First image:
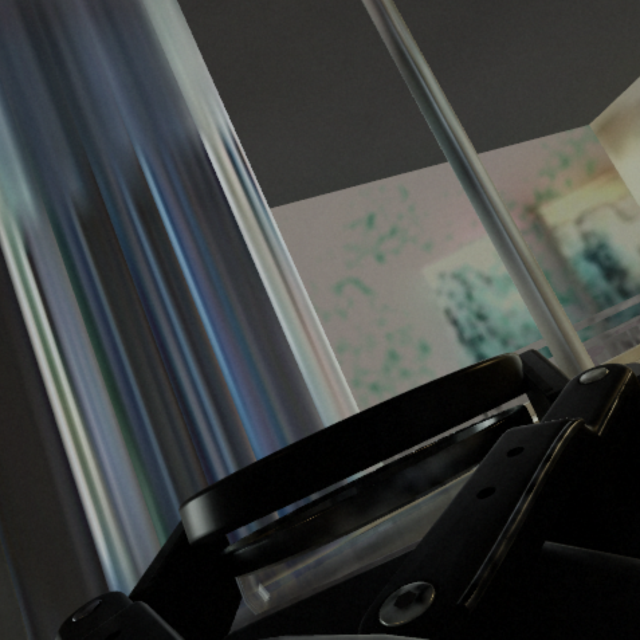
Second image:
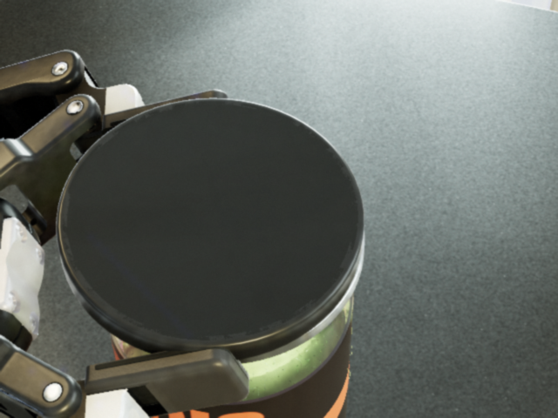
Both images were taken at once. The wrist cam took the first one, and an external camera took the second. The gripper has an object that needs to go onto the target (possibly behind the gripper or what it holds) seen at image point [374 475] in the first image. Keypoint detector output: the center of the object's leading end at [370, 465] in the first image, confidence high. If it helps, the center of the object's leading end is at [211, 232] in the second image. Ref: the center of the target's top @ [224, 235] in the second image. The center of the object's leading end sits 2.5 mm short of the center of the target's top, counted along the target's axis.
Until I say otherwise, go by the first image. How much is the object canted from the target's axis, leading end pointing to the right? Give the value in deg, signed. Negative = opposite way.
-1
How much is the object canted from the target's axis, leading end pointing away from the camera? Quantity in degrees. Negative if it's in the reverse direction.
-1
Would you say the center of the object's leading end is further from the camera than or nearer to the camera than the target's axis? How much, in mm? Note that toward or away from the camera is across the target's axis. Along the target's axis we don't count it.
3.5 mm nearer
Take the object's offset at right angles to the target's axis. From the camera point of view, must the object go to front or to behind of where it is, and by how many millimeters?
To behind, 3.5 mm
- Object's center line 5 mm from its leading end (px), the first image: [361, 444]
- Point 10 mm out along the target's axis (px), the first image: [356, 434]
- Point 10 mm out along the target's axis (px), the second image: [223, 213]
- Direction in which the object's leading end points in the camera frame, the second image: [-0.01, 0.59, 0.81]
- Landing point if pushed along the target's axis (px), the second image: [212, 237]
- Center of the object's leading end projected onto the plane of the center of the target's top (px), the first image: [374, 476]
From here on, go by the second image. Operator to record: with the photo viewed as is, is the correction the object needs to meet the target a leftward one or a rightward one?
Rightward
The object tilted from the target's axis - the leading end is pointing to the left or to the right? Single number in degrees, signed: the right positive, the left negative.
-1
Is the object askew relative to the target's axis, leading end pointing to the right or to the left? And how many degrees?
1 degree left
